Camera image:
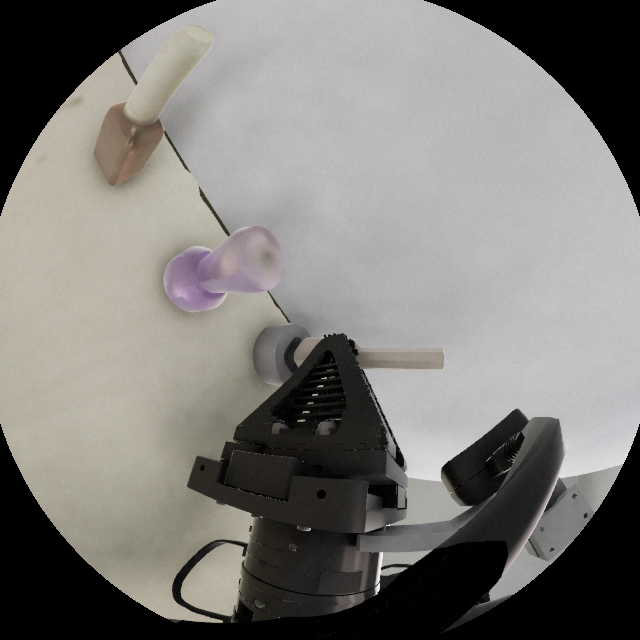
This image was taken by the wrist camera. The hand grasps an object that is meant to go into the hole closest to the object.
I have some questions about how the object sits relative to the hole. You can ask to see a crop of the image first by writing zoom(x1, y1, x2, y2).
zoom(230, 230, 430, 430)
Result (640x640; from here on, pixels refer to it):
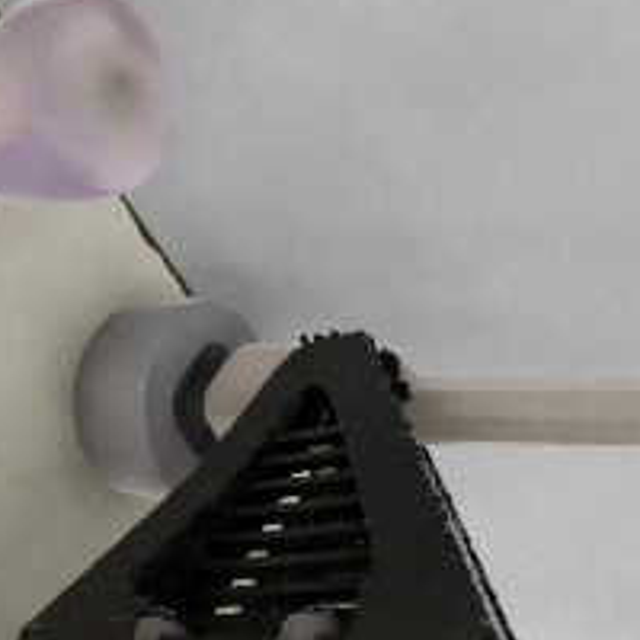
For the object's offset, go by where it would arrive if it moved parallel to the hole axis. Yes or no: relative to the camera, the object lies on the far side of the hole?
Yes
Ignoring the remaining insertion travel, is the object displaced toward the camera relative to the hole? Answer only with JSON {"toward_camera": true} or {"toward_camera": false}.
{"toward_camera": false}
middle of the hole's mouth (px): (214, 404)
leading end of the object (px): (236, 403)
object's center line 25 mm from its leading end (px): (338, 408)
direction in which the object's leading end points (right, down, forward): [-0.84, 0.05, 0.55]
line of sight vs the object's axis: 53°
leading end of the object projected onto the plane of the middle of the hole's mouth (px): (222, 402)
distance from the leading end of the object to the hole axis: 2.9 mm
